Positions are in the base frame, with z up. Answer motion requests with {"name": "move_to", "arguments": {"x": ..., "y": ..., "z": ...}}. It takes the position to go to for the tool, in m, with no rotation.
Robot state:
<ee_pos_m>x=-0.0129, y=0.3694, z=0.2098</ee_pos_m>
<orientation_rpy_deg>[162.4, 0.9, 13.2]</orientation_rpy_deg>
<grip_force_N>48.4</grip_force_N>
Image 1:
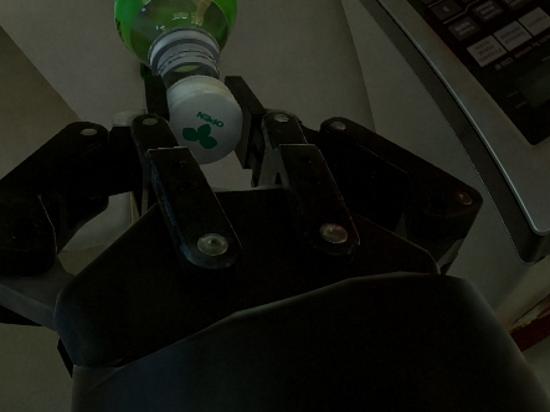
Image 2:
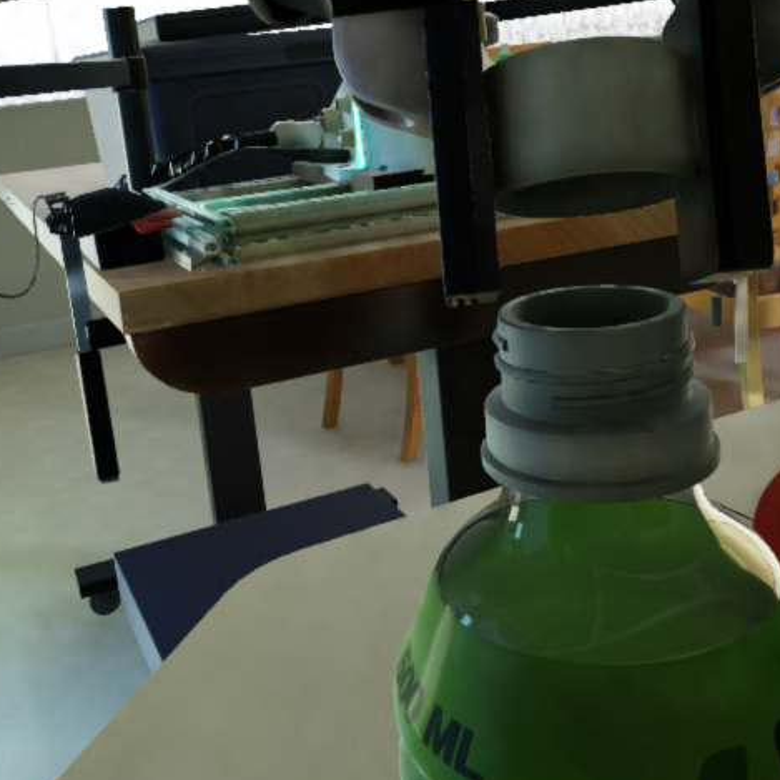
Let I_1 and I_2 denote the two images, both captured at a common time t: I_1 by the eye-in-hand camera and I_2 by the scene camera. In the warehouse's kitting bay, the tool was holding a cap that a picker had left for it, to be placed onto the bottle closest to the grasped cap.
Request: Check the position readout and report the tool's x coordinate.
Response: -0.0129

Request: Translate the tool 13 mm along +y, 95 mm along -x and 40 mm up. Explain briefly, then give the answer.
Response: Now at x=-0.0129, y=0.3694, z=0.2098
Move by x=-0.0950, y=0.0130, z=0.0400
x: -0.0129 - 0.0950 = -0.1079
y: 0.3694 + 0.0130 = 0.3824
z: 0.2098 + 0.0400 = 0.2498
=> {"name": "move_to", "arguments": {"x": -0.1079, "y": 0.3824, "z": 0.2498}}

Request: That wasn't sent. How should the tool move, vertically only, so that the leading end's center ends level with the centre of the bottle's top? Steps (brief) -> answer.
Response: Now at x=-0.0129, y=0.3694, z=0.2098
Move by x=0.0000, y=0.0000, z=-0.0150
x: -0.0129 + 0.0000 = -0.0129
y: 0.3694 + 0.0000 = 0.3694
z: 0.2098 - 0.0150 = 0.1948
=> {"name": "move_to", "arguments": {"x": -0.0129, "y": 0.3694, "z": 0.1948}}
